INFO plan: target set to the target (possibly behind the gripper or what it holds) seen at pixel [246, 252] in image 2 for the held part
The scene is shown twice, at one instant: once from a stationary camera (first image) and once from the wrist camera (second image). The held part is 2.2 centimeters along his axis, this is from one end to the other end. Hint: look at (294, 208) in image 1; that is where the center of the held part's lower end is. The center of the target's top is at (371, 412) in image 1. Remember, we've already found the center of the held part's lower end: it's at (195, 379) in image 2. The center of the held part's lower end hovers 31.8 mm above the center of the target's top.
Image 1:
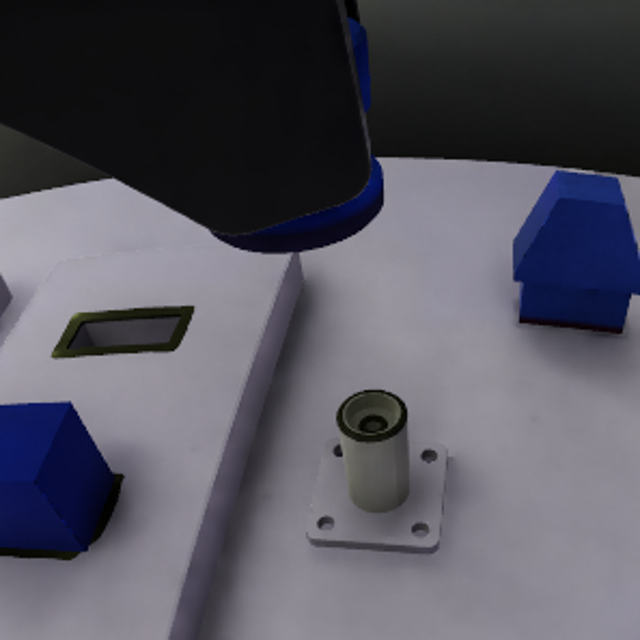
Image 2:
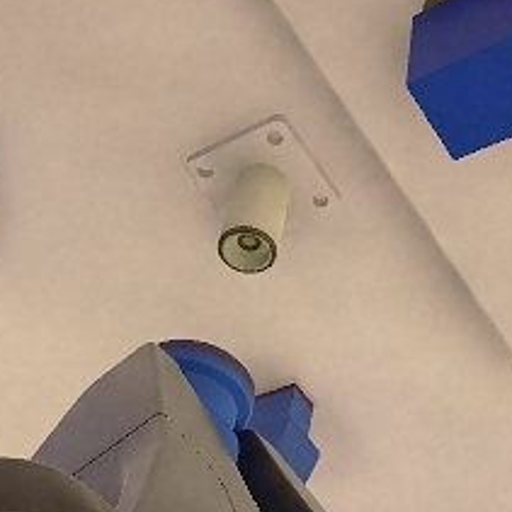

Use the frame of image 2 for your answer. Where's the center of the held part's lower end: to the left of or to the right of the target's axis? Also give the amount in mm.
2 mm left
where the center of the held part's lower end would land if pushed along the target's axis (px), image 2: (238, 210)
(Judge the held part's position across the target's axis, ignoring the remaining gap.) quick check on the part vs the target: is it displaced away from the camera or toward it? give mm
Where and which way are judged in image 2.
toward the camera, 7 mm
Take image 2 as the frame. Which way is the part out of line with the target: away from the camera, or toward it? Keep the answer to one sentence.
It is out of line toward the camera.
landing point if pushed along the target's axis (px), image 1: (336, 454)
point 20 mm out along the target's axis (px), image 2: (223, 353)
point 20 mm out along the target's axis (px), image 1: (357, 275)
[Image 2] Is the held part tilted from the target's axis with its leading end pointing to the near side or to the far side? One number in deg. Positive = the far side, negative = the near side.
0
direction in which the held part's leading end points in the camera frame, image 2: [0.19, -0.70, 0.68]
